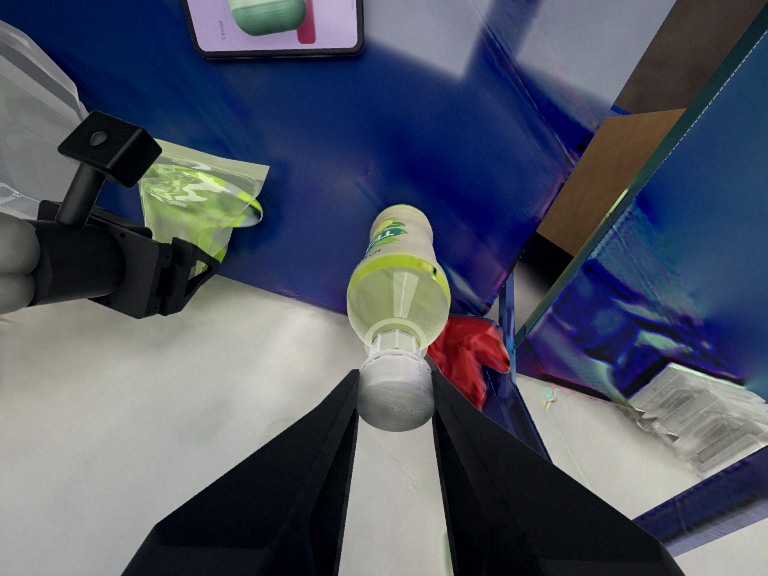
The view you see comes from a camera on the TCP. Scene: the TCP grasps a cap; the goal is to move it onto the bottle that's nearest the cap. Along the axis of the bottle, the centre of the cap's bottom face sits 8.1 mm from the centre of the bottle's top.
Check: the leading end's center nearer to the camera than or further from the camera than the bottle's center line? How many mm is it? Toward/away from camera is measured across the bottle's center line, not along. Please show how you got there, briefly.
Leading end at [395, 376], bottle at [395, 366]
Gap along the axis ≈ 8.1 mm
Pushed straight on, it lands at [395, 363]
Its miss has a component of 3.0 px nearer to the camera
Scale that way ≈ 1.64 px/mm
Offset = 3.0 / 1.64 = 1.8 mm
Answer: nearer, 1.8 mm
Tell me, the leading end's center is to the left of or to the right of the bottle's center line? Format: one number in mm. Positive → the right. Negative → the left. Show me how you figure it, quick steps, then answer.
Leading end at [395, 376], bottle at [395, 366]
Gap along the axis ≈ 8.1 mm
Pushed straight on, it lands at [395, 363]
Its miss has a component of 0.6 px to the right
Scale that way ≈ 2.19 px/mm
Offset = 0.6 / 2.19 = 0.3 mm
Answer: 0.3
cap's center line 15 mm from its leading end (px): [395, 406]
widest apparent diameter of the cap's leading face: 72 px
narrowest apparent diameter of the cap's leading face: 52 px
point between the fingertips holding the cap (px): [395, 381]
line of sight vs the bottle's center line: 44°
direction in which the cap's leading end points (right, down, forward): [0.05, -0.48, 0.88]
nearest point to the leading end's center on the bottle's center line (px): [394, 379]
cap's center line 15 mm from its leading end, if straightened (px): [394, 406]
